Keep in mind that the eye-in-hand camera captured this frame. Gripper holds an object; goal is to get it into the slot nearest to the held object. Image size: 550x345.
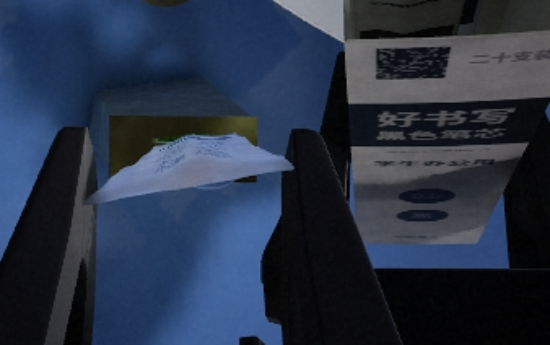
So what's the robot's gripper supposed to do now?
It's lined up and straight, so slide it straight in.

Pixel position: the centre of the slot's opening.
(196, 138)

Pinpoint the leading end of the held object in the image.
(195, 139)

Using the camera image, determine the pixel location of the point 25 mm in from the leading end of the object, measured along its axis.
(195, 142)

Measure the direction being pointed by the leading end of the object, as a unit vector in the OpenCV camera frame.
[0.06, -0.04, 1.00]

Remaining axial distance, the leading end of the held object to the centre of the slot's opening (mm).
Unclear when looking along the axis: roughly 2 to 33 mm. A look from the side would help.

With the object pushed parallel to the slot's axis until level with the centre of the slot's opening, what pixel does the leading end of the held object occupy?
(195, 137)
